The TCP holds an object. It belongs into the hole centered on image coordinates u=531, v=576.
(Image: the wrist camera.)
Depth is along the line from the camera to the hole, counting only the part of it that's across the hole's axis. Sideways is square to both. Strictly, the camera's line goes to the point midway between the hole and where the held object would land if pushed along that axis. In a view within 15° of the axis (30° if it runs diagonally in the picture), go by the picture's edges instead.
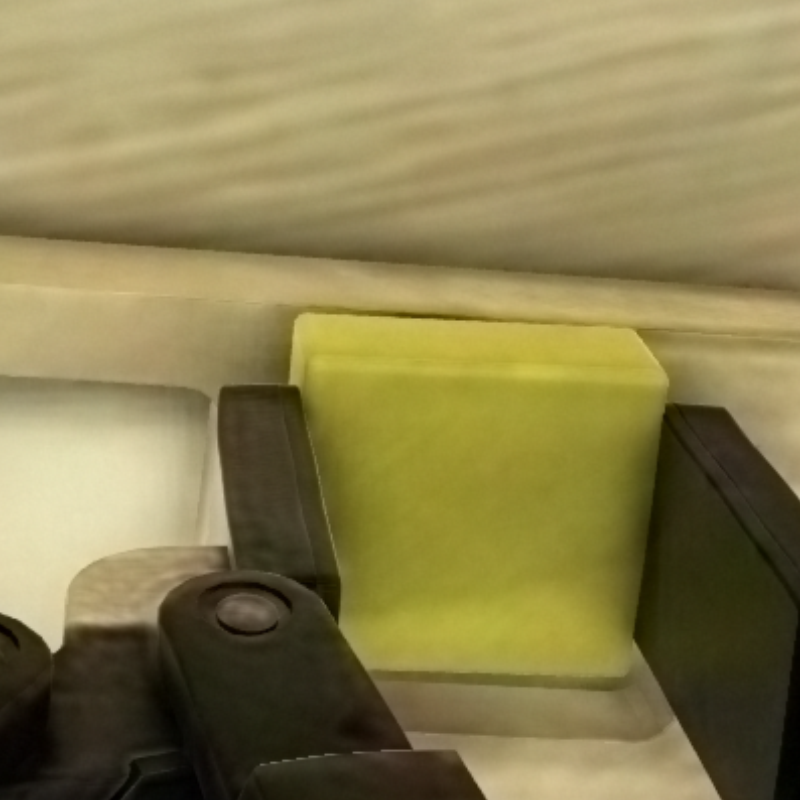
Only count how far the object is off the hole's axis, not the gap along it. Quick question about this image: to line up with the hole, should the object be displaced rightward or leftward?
It should be displaced rightward.

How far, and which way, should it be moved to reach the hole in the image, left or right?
2.3 mm right

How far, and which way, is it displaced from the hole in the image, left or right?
2.3 mm left

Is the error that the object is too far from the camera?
No

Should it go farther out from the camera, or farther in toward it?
Farther out from the camera, 20.0 mm.

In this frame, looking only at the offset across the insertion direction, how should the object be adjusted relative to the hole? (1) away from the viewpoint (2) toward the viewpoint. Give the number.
1

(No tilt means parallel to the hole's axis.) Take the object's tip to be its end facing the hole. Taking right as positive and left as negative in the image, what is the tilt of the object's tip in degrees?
1.8°

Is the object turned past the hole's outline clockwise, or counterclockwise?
counterclockwise
